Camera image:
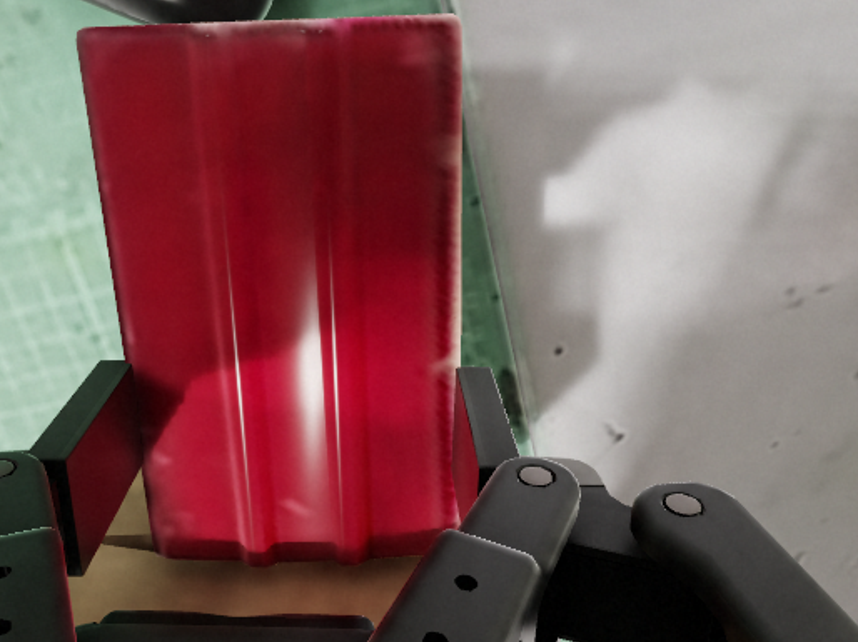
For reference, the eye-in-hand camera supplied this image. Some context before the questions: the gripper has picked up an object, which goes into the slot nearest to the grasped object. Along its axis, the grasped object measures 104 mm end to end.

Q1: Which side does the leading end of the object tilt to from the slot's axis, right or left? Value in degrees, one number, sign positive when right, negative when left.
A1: -1
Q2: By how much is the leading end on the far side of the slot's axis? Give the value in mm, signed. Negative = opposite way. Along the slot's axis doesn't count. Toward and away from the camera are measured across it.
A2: -12.3
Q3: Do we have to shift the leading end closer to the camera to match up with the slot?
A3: No
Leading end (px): (306, 560)
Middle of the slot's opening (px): (236, 542)
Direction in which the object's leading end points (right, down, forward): [0.04, 0.94, 0.35]
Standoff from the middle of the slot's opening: 2.0 mm
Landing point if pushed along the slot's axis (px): (306, 569)
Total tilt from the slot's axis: 1°
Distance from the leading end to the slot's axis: 18.5 mm
